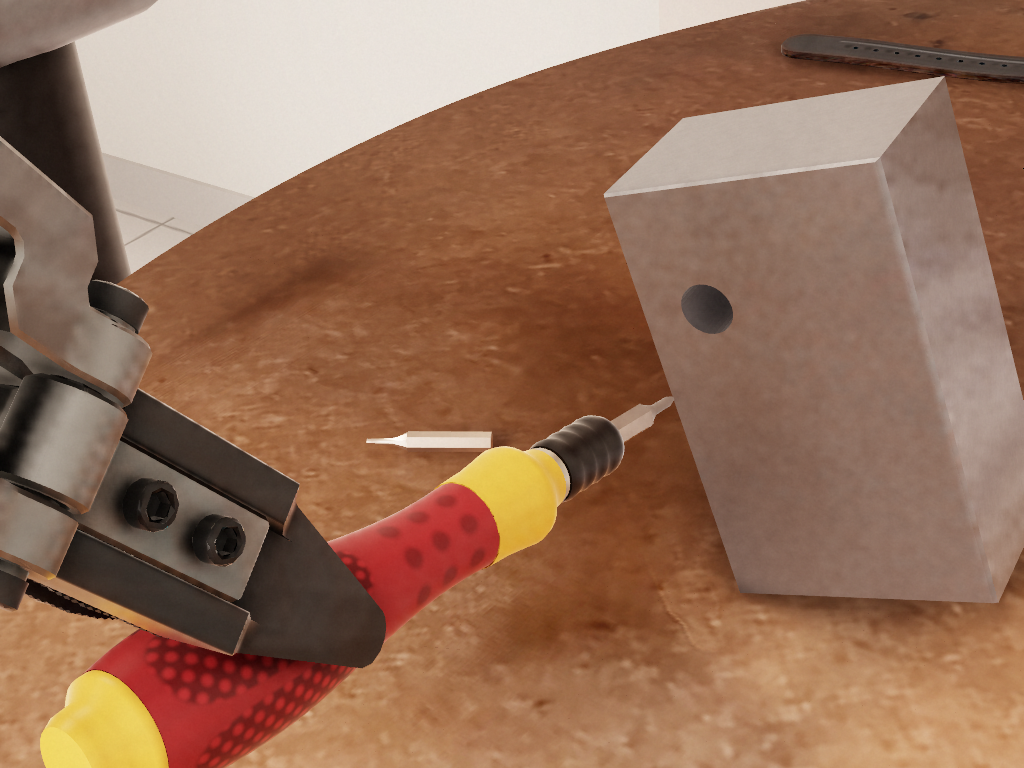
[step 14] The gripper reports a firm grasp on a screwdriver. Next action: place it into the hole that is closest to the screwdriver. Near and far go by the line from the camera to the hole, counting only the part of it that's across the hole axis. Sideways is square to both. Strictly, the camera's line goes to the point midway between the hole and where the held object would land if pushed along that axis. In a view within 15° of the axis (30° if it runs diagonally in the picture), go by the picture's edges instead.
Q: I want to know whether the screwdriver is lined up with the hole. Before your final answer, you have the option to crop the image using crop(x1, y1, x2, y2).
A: crop(490, 160, 890, 560)
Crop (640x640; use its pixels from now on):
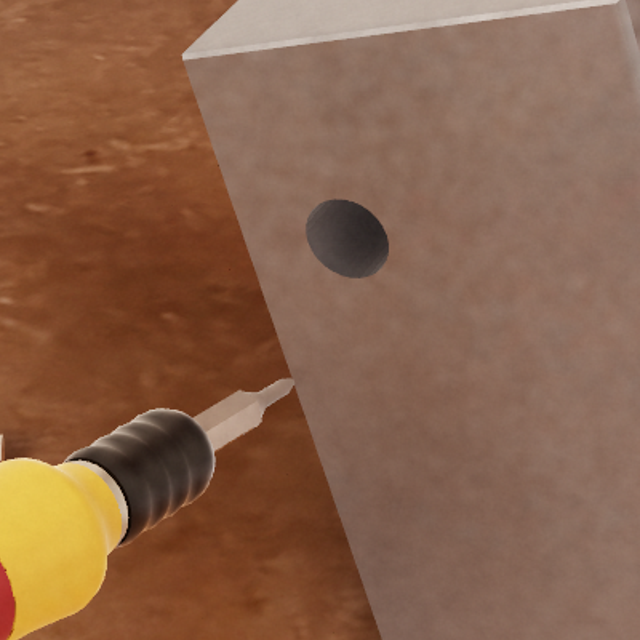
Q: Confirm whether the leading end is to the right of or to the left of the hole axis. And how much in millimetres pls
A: Right, 5.2 mm
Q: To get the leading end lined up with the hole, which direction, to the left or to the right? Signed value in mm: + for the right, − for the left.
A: -5.2
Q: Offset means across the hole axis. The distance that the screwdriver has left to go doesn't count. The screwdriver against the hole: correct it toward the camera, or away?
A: toward the camera
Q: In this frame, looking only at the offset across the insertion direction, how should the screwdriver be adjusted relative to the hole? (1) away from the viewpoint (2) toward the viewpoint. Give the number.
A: 2
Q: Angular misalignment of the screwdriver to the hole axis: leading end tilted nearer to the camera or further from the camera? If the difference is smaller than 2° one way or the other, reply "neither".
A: Further
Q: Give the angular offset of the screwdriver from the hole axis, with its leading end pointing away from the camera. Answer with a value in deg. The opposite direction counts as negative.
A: 3.2
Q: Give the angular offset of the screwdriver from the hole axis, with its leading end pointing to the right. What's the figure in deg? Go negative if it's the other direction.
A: 12.6
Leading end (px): (292, 381)
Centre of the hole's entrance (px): (346, 238)
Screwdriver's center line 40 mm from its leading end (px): (58, 524)
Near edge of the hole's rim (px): (369, 211)
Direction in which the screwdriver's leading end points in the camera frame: [0.62, -0.33, 0.71]
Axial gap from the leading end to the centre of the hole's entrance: 20.7 mm
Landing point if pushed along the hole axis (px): (370, 284)
